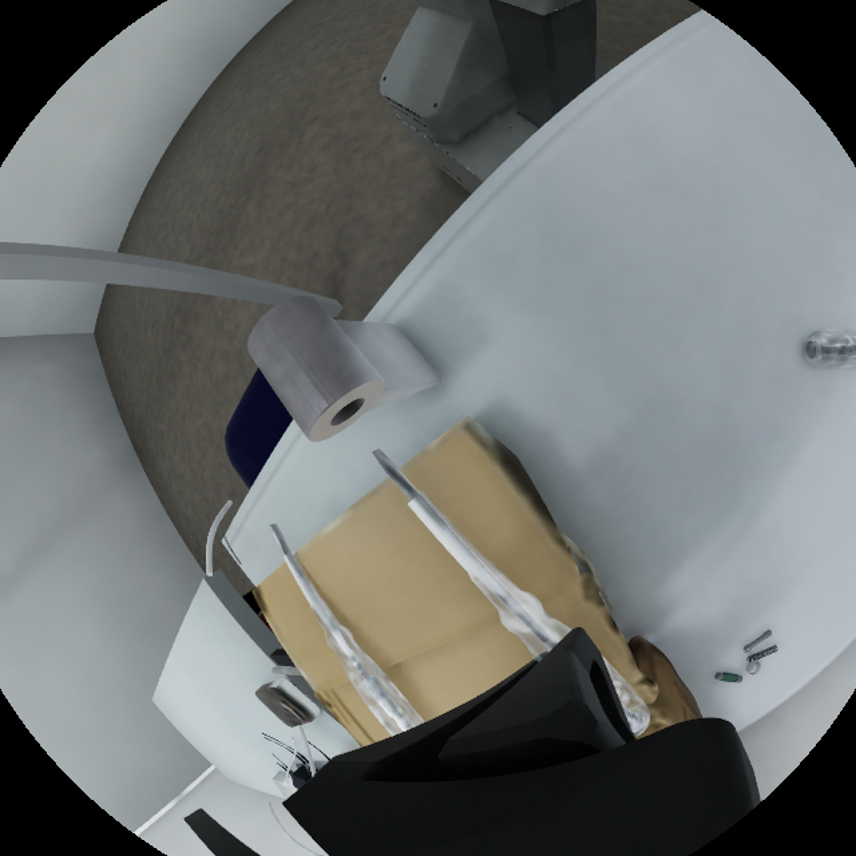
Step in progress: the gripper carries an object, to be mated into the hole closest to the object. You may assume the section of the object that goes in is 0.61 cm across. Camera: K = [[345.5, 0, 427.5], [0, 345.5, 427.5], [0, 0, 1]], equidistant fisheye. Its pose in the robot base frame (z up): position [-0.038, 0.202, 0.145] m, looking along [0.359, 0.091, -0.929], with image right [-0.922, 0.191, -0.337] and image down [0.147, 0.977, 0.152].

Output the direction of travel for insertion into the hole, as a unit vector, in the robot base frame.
[0.51, -0.86, 0.00]
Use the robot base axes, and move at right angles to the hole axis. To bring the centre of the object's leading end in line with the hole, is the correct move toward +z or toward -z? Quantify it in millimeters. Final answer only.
-z, 0.3 mm
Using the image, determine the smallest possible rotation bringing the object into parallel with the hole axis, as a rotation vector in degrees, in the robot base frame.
[1, 1, -1]
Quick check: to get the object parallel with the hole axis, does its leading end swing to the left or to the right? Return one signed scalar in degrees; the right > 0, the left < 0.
+1
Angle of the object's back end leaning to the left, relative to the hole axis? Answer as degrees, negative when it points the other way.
-1
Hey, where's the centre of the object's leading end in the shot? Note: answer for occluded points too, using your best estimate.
[375, 450]
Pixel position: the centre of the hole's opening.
[347, 412]
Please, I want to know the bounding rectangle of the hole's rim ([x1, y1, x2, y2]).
[330, 397, 364, 426]
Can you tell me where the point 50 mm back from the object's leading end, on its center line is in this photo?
[492, 582]
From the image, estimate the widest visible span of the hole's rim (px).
43 px
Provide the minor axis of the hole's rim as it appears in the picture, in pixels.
12 px
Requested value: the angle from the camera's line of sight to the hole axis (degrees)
73°
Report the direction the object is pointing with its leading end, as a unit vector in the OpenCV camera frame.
[-0.66, -0.75, 0.09]
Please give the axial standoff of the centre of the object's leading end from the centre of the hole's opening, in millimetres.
13.6 mm
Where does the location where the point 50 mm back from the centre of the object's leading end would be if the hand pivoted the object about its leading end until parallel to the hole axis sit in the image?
[490, 586]
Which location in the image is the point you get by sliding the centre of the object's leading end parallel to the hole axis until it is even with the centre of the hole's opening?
[346, 413]
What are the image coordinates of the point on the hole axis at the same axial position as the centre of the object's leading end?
[377, 449]
